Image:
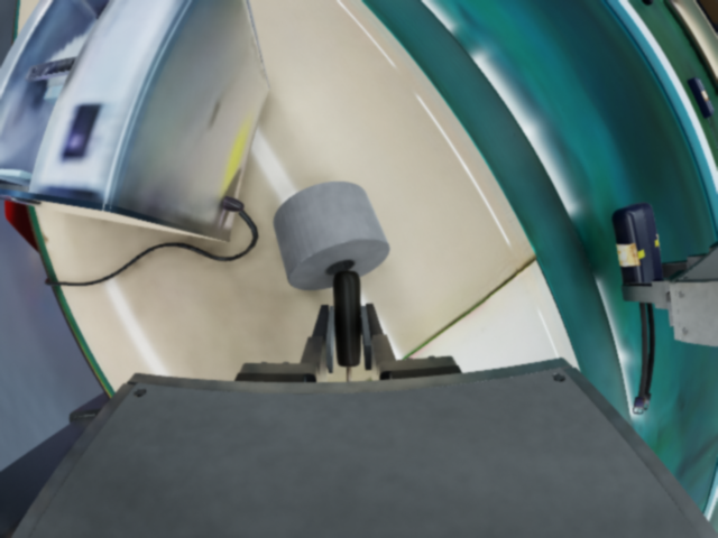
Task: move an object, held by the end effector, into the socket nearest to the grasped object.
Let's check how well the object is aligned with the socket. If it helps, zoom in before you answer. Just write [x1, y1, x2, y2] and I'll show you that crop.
[280, 240, 420, 380]
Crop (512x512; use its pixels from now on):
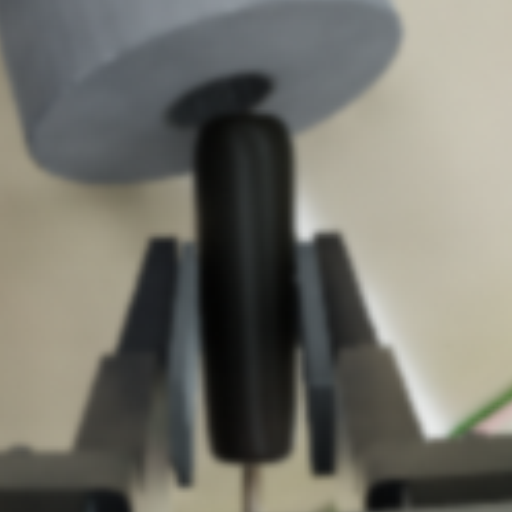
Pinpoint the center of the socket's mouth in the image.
(220, 101)
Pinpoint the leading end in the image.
(242, 116)
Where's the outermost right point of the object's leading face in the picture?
(286, 115)
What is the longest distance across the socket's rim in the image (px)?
109 px
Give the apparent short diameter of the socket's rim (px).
40 px
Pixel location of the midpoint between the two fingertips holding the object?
(247, 282)
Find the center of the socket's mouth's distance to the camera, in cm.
18.0 cm
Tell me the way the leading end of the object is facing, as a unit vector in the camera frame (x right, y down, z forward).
[-0.03, -0.99, 0.16]
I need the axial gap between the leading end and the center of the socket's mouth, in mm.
2.7 mm
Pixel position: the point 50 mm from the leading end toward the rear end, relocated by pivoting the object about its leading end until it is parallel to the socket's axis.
(355, 422)
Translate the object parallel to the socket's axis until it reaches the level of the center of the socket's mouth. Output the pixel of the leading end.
(237, 101)
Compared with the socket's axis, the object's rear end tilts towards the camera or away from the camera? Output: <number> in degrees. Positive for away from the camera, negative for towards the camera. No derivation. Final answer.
12
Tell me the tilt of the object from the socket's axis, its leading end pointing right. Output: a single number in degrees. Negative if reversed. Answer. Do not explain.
18
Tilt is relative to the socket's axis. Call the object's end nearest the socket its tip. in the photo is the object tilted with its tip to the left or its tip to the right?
right
